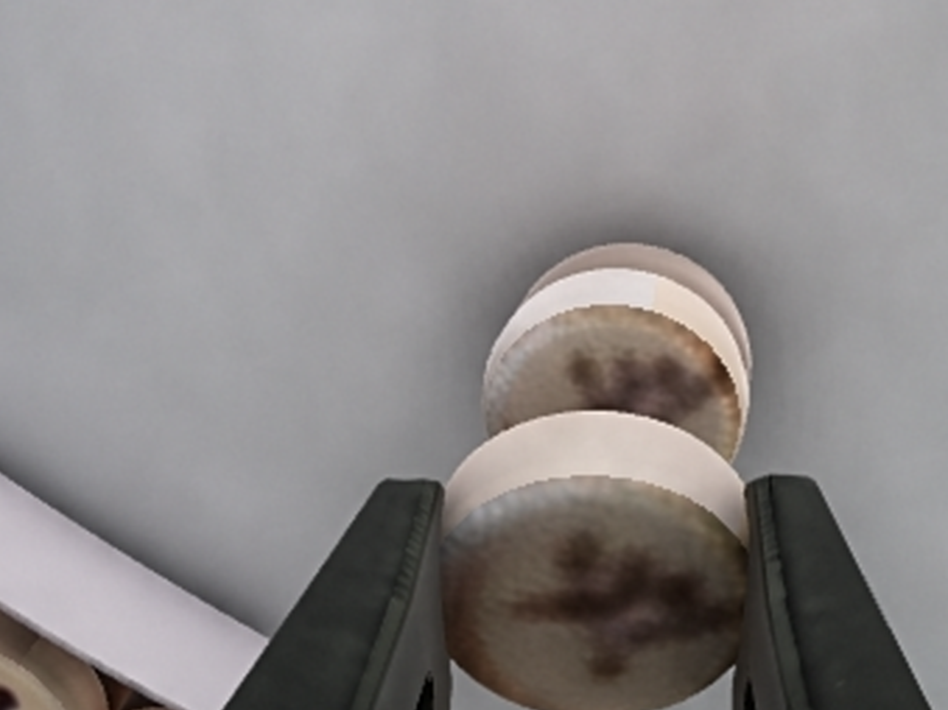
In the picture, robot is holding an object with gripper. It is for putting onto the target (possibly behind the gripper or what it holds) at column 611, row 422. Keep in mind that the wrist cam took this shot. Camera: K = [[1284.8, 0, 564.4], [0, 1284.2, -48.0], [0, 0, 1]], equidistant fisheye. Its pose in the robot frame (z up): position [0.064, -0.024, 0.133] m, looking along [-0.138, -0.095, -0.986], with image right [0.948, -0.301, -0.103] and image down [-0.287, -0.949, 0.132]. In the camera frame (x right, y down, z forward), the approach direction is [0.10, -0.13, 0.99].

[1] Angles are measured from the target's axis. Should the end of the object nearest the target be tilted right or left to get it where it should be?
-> right
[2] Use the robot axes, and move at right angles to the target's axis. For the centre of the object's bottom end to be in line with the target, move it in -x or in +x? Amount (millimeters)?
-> -x, 0.8 mm
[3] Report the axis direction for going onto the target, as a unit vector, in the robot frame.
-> [0.00, 0.00, -1.00]
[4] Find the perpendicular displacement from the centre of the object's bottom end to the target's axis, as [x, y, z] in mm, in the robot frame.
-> [-0.8, -1.5, 0.0]
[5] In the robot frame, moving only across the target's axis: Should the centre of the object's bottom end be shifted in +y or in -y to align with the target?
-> -y
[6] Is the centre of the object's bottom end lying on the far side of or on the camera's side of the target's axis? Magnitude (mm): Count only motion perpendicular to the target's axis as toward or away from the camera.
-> camera's side, 1.7 mm
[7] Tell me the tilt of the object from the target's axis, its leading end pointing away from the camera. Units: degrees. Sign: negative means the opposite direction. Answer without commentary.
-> -3.4
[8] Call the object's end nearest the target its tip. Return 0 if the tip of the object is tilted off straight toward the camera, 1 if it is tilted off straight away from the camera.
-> 0
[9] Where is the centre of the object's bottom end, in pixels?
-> [596, 534]
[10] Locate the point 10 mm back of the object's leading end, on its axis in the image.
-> [592, 612]
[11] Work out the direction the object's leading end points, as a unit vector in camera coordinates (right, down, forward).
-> [0.05, -0.20, 0.98]
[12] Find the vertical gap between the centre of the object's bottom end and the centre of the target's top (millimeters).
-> 22.7 mm
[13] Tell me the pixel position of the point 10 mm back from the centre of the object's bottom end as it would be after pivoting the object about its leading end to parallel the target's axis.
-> [585, 605]
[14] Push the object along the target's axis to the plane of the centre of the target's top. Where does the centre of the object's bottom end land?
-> [615, 407]
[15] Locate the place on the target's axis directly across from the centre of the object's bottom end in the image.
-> [592, 550]
